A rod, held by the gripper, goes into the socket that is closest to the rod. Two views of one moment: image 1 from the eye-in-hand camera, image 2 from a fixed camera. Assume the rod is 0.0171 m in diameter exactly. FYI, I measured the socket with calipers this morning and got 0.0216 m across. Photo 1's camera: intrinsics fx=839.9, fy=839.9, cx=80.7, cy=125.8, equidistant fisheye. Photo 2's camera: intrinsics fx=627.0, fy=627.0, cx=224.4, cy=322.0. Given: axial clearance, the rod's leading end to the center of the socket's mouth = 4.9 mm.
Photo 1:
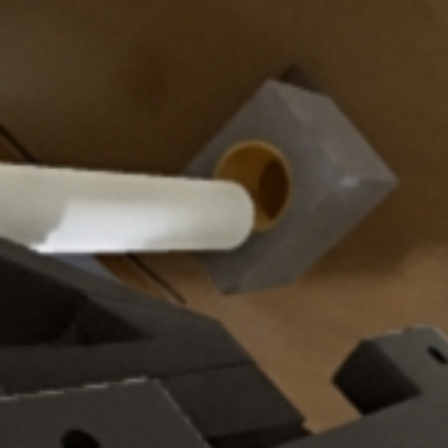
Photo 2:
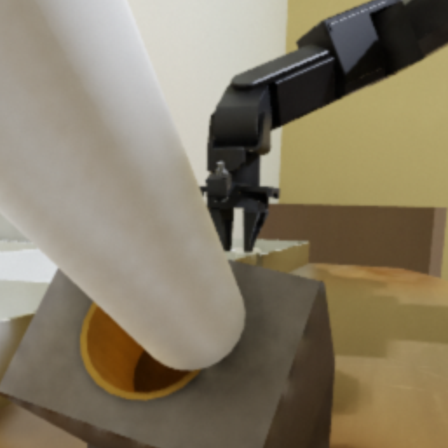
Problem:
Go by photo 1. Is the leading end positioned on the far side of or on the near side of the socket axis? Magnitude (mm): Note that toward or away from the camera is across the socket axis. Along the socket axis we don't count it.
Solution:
Far side, 4 mm
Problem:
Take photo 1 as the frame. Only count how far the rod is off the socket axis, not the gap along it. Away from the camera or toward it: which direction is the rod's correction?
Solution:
Toward the camera.
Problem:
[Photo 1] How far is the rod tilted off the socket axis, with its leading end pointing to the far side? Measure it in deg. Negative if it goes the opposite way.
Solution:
-6
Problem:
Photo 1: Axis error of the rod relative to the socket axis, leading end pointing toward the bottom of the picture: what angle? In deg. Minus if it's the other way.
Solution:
0
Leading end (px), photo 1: [226, 215]
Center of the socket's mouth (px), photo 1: [251, 186]
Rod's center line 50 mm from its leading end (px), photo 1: [86, 211]
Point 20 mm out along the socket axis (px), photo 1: [211, 183]
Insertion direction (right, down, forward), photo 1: [0.65, 0.09, 0.76]
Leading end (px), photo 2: [191, 317]
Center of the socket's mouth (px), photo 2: [147, 330]
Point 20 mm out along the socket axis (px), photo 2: [102, 275]
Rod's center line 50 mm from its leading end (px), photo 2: [64, 128]
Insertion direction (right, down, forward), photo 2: [0.20, 0.39, 0.90]
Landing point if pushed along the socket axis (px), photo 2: [198, 329]
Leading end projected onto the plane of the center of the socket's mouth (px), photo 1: [236, 215]
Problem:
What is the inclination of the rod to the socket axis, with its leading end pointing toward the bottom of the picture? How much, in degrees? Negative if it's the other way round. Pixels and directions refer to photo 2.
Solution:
-6
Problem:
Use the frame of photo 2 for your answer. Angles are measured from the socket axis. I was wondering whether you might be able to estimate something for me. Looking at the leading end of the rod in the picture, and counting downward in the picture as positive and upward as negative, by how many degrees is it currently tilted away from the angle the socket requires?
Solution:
-6°
